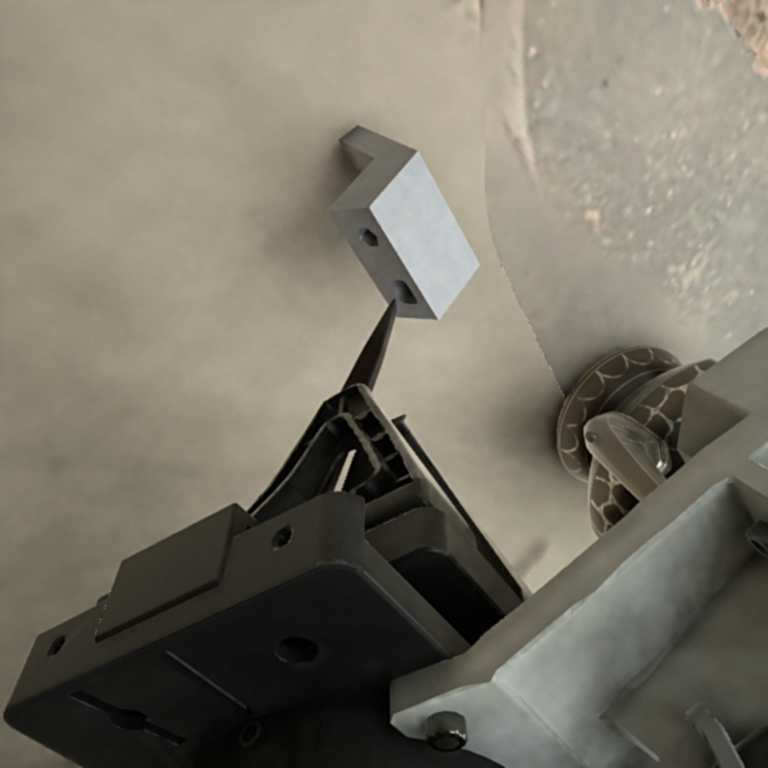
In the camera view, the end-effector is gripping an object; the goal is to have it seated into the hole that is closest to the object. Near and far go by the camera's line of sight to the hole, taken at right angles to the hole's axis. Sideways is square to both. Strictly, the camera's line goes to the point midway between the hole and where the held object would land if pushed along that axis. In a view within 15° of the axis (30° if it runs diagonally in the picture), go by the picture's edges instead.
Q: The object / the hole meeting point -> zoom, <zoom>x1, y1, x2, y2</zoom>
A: <zoom>300, 240, 440, 380</zoom>
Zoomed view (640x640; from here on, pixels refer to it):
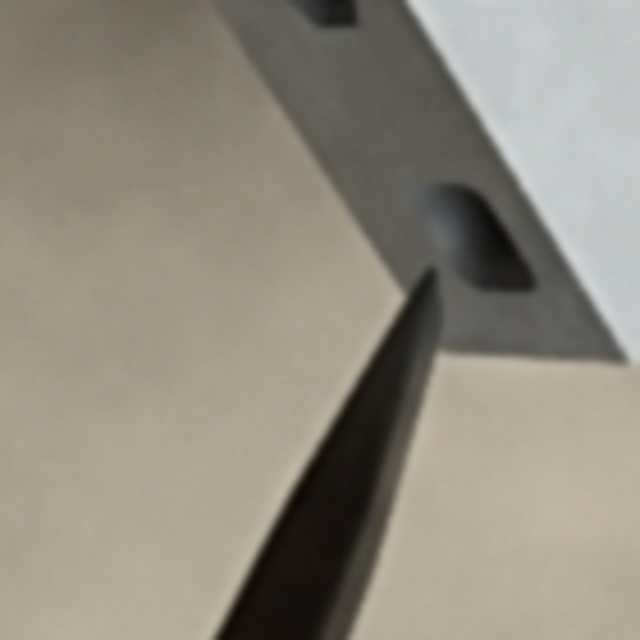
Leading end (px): (436, 294)
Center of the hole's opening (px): (471, 238)
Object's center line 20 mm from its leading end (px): (343, 505)
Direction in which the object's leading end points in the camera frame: [0.31, -0.75, 0.59]
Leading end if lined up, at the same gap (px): (443, 274)
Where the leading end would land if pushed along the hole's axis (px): (464, 258)
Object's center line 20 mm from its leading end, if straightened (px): (272, 502)
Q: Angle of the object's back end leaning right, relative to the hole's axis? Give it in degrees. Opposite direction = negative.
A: 11
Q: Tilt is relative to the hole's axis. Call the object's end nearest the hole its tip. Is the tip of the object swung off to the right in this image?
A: No.
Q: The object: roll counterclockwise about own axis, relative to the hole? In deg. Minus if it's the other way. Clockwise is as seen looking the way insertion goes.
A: -24
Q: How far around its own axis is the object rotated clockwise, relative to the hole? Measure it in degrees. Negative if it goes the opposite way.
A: 24
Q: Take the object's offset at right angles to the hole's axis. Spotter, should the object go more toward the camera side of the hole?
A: Yes
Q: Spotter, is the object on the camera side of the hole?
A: No
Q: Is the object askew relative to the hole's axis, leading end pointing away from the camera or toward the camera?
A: Away
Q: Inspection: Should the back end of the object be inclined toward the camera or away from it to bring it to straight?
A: The back end should be inclined 13° away from the camera.
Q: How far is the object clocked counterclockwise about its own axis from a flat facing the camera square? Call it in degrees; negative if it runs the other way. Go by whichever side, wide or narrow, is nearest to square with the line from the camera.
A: 23
